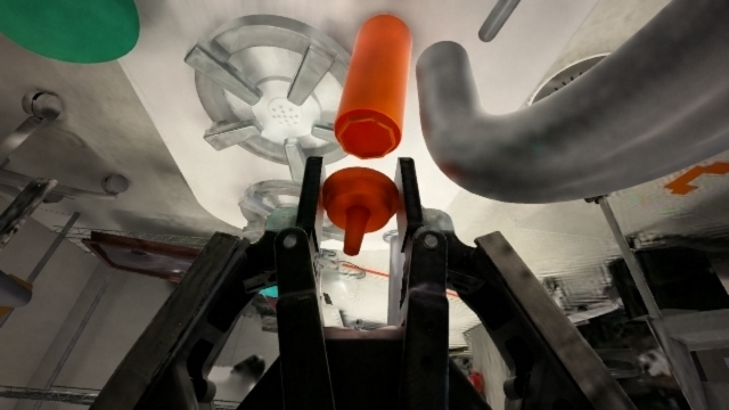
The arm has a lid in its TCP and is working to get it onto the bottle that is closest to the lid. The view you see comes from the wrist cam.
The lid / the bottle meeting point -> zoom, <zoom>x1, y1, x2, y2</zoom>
<zoom>260, 70, 470, 280</zoom>
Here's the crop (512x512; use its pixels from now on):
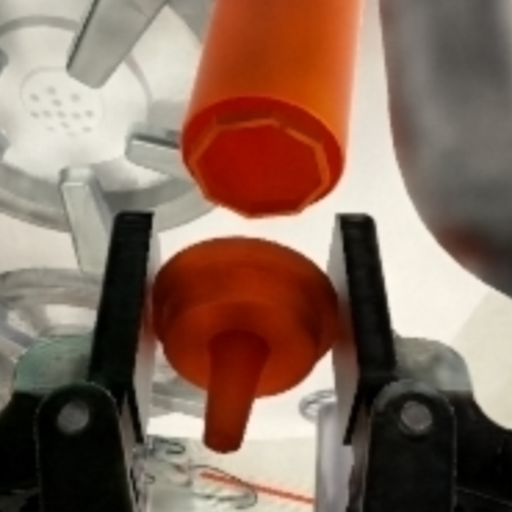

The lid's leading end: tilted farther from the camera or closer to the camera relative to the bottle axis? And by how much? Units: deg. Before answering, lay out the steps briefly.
If it were straight, the lid would be seen about 55° from end-on
It's seen about 45° from end-on
Its back end leans 55 - 45 = 10° closer to the camera, so its leading end points farther from the camera
=> Farther, 10 degrees

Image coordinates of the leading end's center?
(244, 305)

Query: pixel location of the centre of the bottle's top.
(258, 173)

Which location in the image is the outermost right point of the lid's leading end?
(338, 314)

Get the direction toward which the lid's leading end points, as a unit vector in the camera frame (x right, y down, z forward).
[0.05, -0.73, 0.68]

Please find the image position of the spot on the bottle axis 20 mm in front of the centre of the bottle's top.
(251, 248)

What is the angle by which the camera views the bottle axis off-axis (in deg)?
45 degrees

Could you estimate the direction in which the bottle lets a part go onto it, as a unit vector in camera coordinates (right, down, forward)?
[0.08, -0.84, 0.54]

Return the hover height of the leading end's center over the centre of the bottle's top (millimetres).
31.5 mm

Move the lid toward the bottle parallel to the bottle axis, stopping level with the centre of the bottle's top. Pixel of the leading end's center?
(257, 182)

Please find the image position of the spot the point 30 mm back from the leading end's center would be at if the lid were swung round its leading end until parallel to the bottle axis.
(229, 453)
